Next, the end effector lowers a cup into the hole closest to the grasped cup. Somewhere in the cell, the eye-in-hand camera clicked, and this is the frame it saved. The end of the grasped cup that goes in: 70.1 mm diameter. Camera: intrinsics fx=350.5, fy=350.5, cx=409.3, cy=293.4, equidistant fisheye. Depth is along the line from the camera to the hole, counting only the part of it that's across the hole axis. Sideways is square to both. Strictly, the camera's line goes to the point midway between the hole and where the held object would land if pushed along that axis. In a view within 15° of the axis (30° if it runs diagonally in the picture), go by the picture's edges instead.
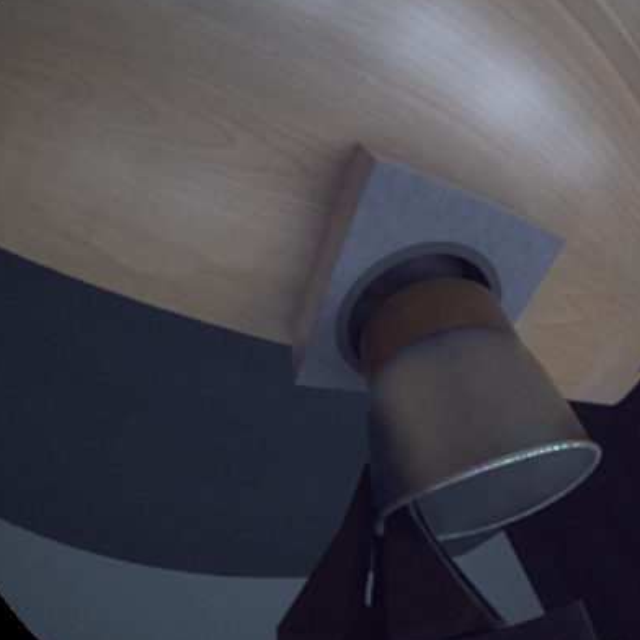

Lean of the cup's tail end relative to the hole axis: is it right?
no
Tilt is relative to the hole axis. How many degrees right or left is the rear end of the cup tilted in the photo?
7.1° left.
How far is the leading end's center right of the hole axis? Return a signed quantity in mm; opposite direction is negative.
0.5
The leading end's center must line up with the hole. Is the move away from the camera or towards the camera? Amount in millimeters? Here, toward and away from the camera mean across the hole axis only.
towards, 5.9 mm
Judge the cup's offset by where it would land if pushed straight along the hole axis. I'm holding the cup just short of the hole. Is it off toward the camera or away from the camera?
It's off away from the camera.
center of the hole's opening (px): (424, 322)
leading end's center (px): (434, 338)
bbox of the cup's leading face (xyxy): [360, 277, 503, 384]
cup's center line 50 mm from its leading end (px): (466, 428)
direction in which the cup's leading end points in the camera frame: [-0.19, -0.60, 0.78]
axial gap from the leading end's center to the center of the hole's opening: 6.6 mm
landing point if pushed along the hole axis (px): (429, 329)
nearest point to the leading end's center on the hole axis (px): (428, 331)
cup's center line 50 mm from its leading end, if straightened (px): (480, 422)
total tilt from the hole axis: 7.1°
